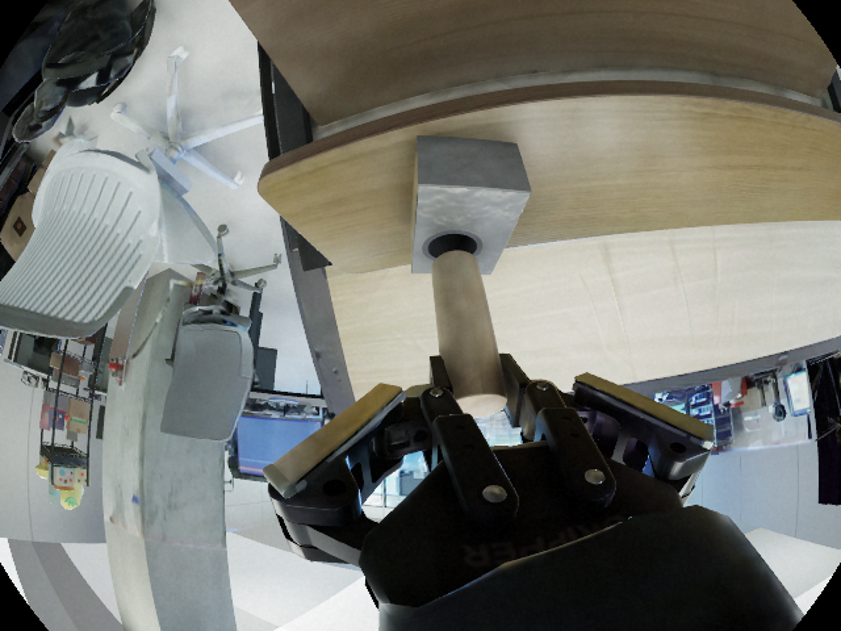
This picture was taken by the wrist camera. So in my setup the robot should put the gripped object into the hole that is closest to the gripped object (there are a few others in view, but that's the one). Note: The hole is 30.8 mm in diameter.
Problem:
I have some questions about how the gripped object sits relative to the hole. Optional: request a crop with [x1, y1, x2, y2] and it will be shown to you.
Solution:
[330, 210, 570, 450]
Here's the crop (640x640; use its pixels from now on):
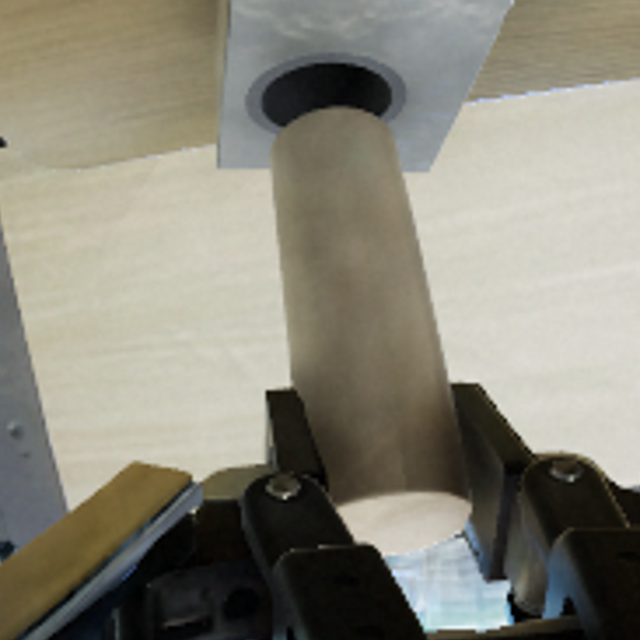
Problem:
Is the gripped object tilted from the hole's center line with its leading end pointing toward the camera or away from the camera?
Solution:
Away
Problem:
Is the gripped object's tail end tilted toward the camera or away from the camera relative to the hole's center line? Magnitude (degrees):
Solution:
Toward, 16 degrees
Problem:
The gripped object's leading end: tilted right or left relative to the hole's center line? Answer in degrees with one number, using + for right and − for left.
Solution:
-4
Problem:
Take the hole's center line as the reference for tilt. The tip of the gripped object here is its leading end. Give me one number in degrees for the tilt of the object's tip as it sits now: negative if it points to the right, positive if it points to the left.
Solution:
+4°
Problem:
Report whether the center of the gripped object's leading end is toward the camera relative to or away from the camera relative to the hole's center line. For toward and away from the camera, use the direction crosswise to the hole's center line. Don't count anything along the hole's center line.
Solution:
Away
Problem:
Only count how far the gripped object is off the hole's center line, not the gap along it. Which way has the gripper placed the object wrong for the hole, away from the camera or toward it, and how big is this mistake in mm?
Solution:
Away from the camera, 2.5 mm.
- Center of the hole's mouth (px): [326, 101]
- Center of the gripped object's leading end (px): [333, 153]
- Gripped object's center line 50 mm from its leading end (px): [362, 335]
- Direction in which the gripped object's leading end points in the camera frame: [-0.05, -0.79, 0.61]
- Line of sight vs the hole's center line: 57 degrees
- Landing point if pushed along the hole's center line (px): [329, 106]
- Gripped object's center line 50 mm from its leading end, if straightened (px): [347, 365]
